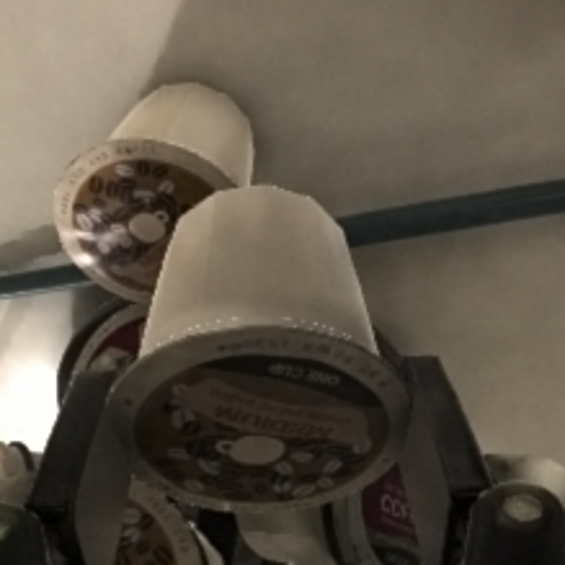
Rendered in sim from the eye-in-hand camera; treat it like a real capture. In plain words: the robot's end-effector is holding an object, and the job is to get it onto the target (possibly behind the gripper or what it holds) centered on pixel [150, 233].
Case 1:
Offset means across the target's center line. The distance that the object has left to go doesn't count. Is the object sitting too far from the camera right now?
No

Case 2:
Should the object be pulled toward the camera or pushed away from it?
pushed

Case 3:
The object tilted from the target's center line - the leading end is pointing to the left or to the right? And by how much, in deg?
left, 8°

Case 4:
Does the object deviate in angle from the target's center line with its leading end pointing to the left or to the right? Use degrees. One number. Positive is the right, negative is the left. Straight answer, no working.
-8

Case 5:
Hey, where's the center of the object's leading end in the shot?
[256, 257]

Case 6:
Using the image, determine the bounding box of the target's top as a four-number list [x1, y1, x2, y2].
[53, 141, 255, 310]

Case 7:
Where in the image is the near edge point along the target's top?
[173, 147]

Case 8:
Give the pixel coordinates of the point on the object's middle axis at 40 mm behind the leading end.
[259, 412]

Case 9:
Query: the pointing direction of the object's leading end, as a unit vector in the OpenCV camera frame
[-0.01, -0.67, 0.74]

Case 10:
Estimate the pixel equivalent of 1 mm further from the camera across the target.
3.2

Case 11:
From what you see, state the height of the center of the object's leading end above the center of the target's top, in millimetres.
17.4 mm

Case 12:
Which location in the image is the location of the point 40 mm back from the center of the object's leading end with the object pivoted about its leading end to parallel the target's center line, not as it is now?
[223, 408]

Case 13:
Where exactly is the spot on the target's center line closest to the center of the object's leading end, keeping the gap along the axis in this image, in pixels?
[131, 280]

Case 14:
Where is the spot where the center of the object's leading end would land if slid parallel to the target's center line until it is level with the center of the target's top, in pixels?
[267, 208]
